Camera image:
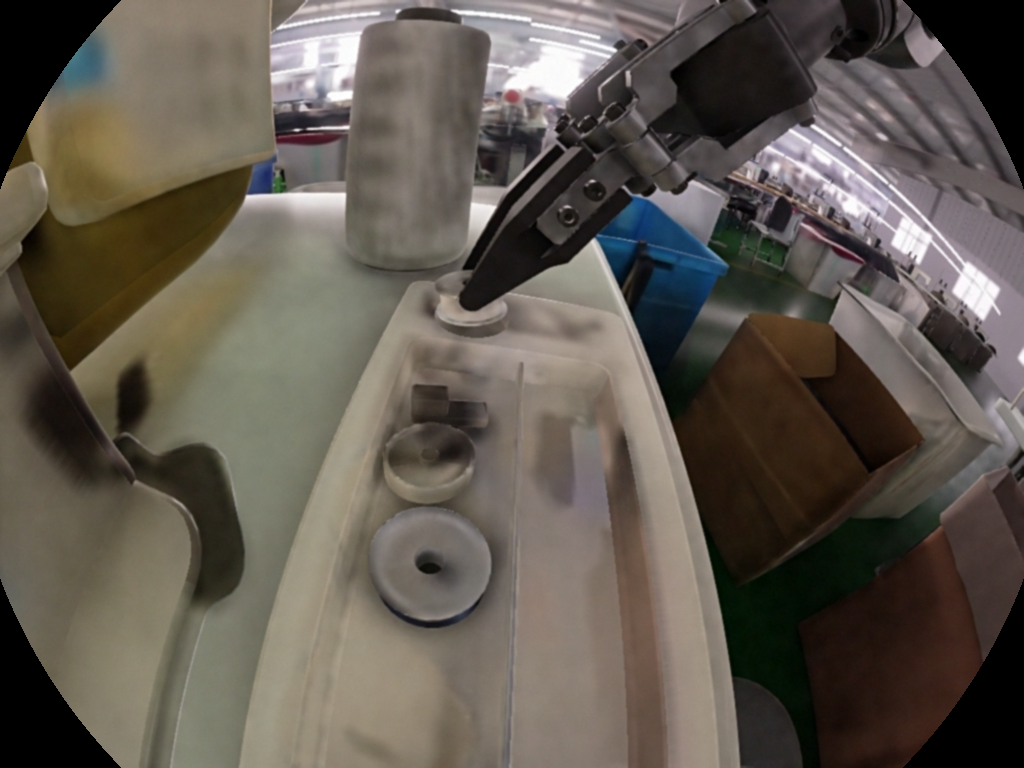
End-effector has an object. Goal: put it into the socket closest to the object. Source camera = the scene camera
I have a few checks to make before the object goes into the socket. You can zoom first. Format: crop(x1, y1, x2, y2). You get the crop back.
crop(390, 260, 530, 400)
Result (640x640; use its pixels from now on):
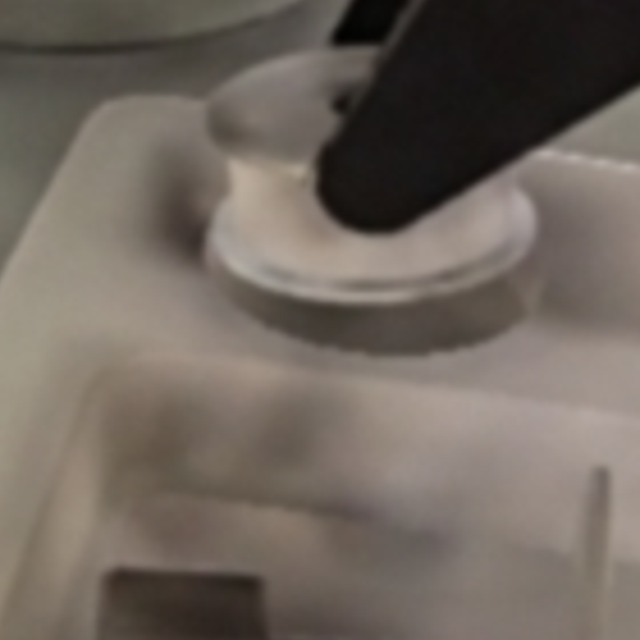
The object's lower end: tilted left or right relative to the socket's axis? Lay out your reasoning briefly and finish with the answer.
Lower end at [373, 228]
10 mm back along its center line: [371, 111]
If it were straight, that would be at [388, 117]
The difference has a component of 17.3 px left
At about 13.17 px/mm, that's 17.3 / 13.17 = 1.3 mm
Its top leans asin(1.3 / 10) = 7° that way, so its lower end points right
Answer: Right
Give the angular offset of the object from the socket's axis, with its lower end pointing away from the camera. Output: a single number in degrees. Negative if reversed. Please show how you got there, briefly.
If it were straight, the object would be seen about 59° from end-on
It's seen about 64° from end-on
Its top leans 64 - 59 = 5° away from the camera, so its lower end points towards the camera
Answer: -5
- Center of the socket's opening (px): [374, 256]
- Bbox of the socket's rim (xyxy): [204, 170, 543, 356]
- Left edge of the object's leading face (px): [213, 228]
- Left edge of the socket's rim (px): [204, 237]
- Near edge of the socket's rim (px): [362, 355]
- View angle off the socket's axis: 58 deg
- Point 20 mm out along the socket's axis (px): [404, 33]
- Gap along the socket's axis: 3.6 mm
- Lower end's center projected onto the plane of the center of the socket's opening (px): [369, 266]
